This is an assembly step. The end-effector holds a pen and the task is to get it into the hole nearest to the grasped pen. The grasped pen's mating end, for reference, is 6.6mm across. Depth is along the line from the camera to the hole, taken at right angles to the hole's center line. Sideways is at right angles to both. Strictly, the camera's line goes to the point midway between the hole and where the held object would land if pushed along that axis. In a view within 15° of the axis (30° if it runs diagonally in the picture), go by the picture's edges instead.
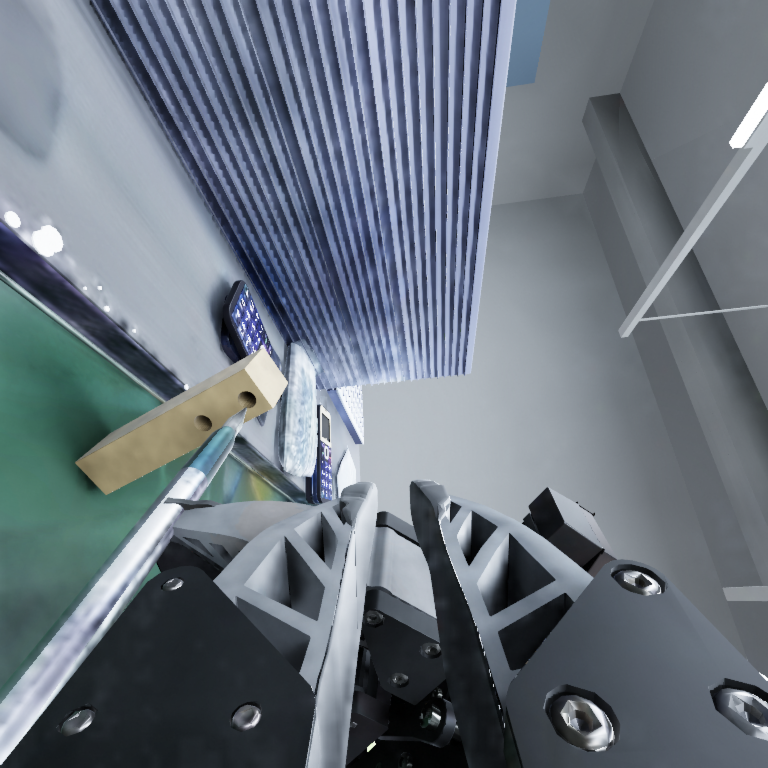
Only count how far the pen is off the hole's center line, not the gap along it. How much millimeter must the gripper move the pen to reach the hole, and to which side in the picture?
1.9 mm to the left

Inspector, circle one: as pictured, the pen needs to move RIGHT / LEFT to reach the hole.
Left

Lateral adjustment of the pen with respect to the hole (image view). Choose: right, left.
Left

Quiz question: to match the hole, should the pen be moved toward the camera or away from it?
Toward it
